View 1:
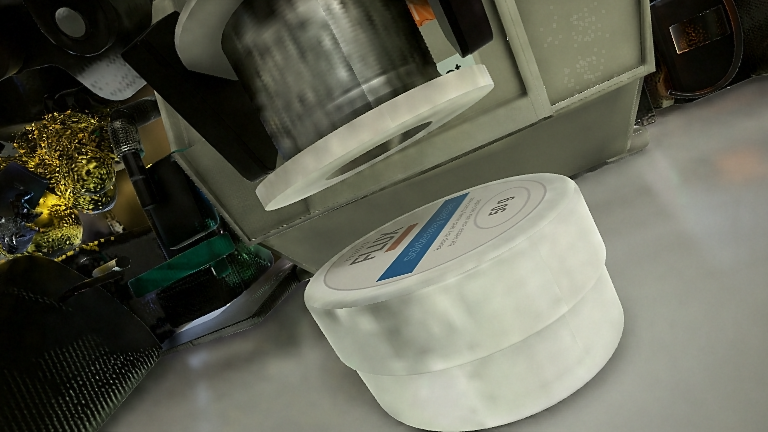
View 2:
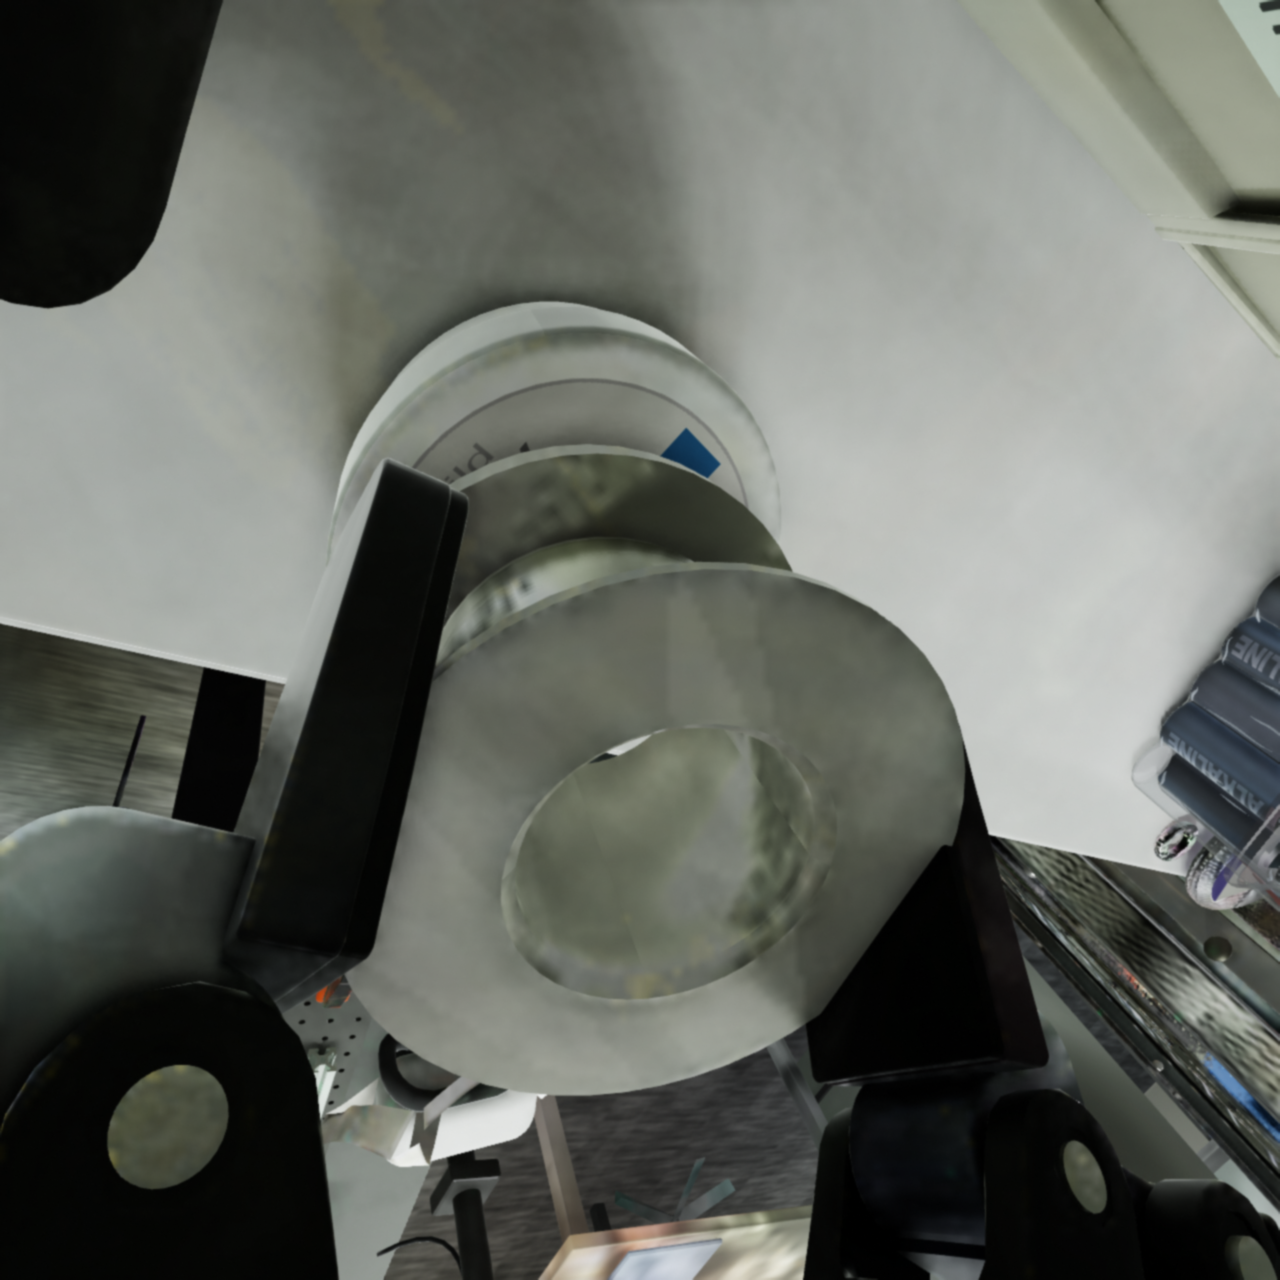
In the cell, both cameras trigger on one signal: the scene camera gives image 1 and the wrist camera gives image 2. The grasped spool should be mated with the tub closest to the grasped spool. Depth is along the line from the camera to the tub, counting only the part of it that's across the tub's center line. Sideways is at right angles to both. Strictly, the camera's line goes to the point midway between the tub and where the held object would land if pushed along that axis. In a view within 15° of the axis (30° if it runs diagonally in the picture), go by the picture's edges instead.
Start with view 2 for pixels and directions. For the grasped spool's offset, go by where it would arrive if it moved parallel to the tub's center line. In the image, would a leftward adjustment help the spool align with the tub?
No
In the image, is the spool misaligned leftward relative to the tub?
Yes
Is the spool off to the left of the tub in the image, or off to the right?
It's off to the left.
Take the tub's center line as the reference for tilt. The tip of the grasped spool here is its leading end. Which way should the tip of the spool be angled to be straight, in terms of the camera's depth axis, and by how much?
Toward the camera, 6°
